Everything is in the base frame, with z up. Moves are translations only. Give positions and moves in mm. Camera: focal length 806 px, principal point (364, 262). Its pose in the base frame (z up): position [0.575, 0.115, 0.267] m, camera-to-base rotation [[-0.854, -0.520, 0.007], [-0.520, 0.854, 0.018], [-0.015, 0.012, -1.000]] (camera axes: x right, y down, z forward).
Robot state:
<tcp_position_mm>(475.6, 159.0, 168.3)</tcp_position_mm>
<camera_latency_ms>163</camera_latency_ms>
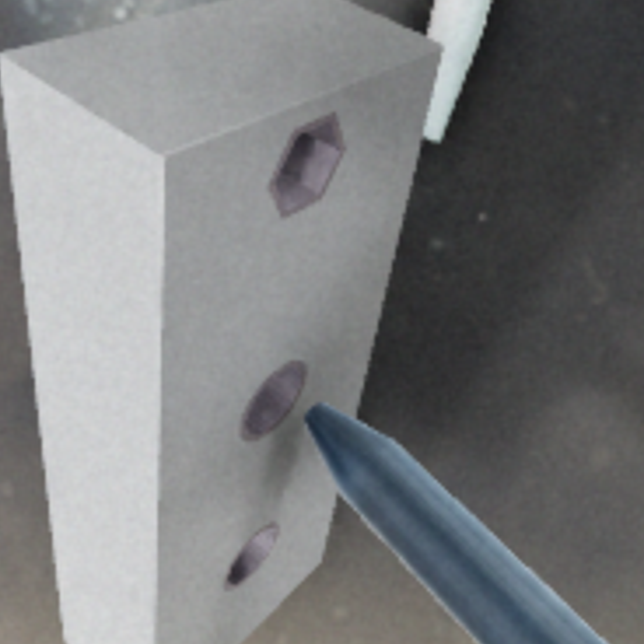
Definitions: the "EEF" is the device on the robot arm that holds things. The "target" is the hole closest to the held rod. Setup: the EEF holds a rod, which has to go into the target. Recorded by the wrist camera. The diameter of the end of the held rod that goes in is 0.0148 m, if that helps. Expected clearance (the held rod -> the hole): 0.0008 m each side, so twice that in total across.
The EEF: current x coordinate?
475.6 mm

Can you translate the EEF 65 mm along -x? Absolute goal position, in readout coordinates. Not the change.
(410.6, 159.0, 168.3)

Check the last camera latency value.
163 ms
